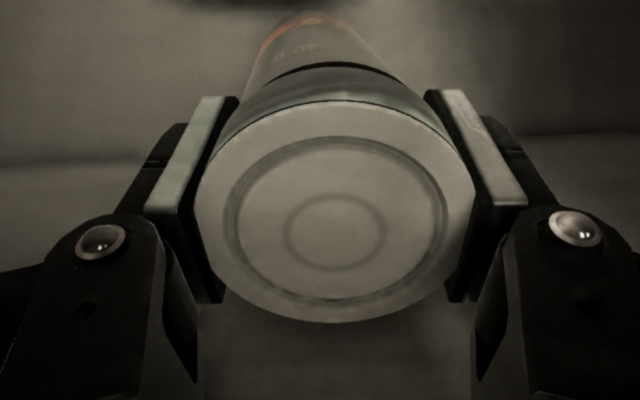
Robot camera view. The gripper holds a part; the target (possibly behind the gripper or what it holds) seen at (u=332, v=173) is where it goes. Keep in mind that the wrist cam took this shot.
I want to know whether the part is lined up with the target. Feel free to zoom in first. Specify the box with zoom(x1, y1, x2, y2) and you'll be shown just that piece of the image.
zoom(130, 10, 520, 400)
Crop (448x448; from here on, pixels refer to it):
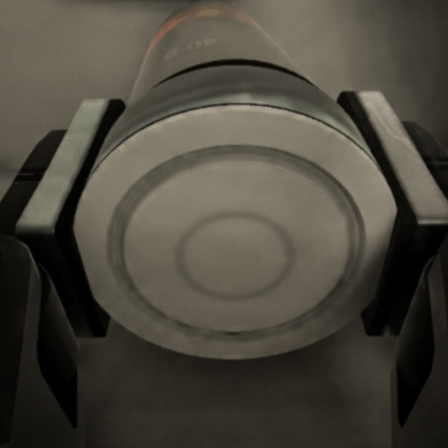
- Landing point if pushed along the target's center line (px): (229, 182)
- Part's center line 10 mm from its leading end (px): (234, 245)
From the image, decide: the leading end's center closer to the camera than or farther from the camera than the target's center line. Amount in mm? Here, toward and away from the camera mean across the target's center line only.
Closer, 1.1 mm
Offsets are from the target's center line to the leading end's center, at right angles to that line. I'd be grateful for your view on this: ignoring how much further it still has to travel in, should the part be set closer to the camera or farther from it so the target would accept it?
farther
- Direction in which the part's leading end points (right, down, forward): [0.00, -0.59, 0.80]
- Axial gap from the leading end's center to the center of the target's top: 6.7 mm
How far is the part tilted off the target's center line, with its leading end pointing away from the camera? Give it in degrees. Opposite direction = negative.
-5
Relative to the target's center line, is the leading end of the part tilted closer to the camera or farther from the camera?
Closer
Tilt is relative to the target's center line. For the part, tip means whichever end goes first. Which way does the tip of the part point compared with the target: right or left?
Right
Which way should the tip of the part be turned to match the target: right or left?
Left
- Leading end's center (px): (232, 202)
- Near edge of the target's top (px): (209, 60)
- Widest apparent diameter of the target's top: 250 px
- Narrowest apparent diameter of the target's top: 224 px
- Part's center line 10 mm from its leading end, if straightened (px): (239, 238)
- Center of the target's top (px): (233, 187)
